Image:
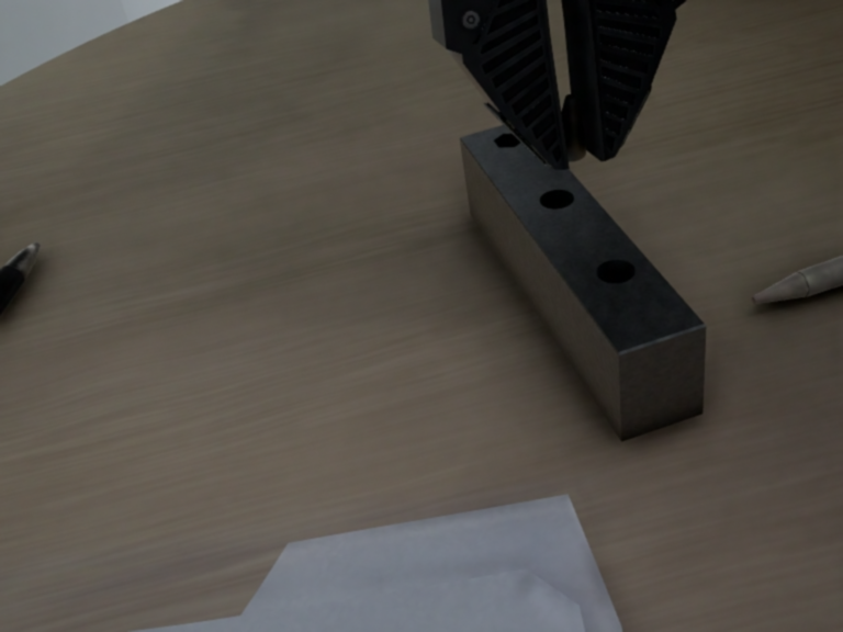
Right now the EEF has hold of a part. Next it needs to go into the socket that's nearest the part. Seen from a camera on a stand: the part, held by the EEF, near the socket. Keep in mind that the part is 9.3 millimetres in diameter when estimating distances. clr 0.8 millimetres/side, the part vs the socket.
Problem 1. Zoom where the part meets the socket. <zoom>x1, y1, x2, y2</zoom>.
<zoom>490, 50, 690, 250</zoom>
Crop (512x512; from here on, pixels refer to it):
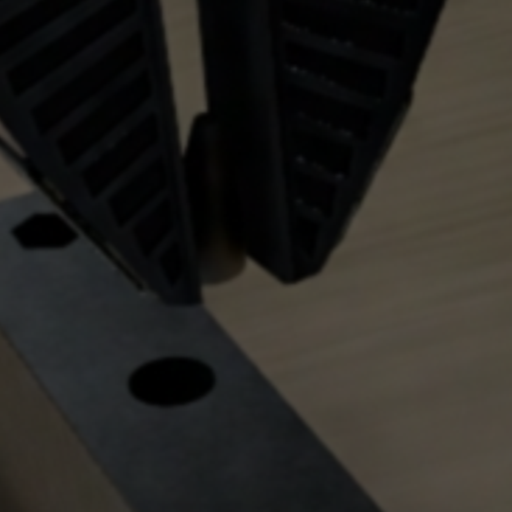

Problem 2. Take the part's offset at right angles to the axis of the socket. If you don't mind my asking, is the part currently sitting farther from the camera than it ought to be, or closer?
farther

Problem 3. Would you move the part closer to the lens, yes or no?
Yes

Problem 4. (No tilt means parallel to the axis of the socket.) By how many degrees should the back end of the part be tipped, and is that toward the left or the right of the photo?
2°, toward the left.

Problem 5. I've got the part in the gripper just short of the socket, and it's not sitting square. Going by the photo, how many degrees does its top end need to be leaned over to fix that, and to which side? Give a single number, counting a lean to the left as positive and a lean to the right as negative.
2°

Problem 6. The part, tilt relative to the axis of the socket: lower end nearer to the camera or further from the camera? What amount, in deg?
further, 5°
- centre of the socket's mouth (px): (171, 381)
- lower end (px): (207, 262)
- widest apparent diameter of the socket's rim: 89 px
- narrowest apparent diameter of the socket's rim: 49 px
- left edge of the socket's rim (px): (127, 385)
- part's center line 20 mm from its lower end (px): (204, 118)
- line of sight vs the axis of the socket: 56°
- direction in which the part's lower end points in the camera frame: [0.12, 0.71, 0.69]

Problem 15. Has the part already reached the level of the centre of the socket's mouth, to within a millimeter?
no
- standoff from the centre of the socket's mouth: 15.4 mm
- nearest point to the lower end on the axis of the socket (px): (163, 273)
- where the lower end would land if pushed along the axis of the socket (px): (214, 370)
